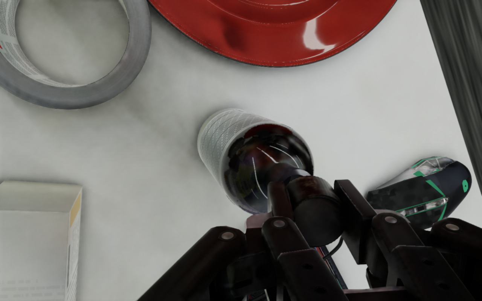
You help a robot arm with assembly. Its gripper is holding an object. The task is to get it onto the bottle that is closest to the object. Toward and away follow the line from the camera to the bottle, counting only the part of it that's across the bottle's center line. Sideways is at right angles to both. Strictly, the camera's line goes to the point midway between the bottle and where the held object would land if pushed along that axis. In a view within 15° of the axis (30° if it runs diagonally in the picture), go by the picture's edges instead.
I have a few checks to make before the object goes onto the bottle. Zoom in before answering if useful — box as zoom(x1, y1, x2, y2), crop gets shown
zoom(260, 130, 370, 240)
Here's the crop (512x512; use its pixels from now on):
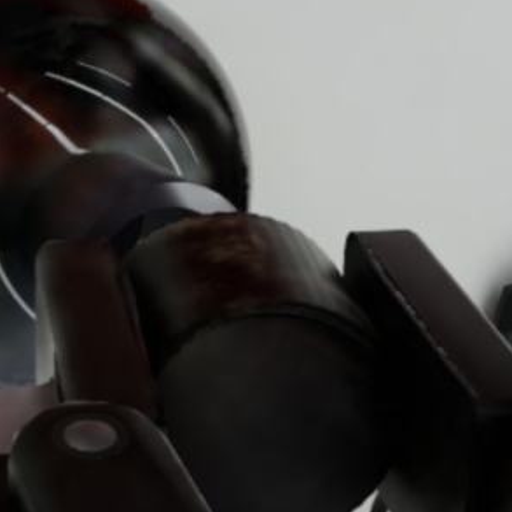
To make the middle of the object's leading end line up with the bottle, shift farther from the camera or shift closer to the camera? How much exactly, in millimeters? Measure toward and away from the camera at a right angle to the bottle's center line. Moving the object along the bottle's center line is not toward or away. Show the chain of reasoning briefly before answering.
Leading end at [219, 327], bottle at [164, 279]
Gap along the axis ≈ 11.5 mm
Pushed straight on, it lands at [171, 290]
Its miss has a component of 12.5 px farther from the camera
Scale that way ≈ 7.85 px/mm
Offset = 12.5 / 7.85 = 1.6 mm
Answer: 1.6 mm closer
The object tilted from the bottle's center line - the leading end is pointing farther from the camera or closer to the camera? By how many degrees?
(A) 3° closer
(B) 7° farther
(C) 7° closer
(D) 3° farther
B
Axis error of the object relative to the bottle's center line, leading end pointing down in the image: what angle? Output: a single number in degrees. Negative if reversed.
-15
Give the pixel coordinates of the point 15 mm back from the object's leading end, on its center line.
[251, 403]
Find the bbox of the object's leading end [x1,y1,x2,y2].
[89, 209, 348, 438]
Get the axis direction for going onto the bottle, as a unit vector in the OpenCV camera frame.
[-0.28, -0.22, 0.93]
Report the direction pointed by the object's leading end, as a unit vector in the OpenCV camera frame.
[-0.03, -0.35, 0.94]
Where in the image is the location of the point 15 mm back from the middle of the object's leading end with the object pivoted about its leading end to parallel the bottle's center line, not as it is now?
[291, 382]
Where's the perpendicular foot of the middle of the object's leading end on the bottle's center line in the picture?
[211, 315]
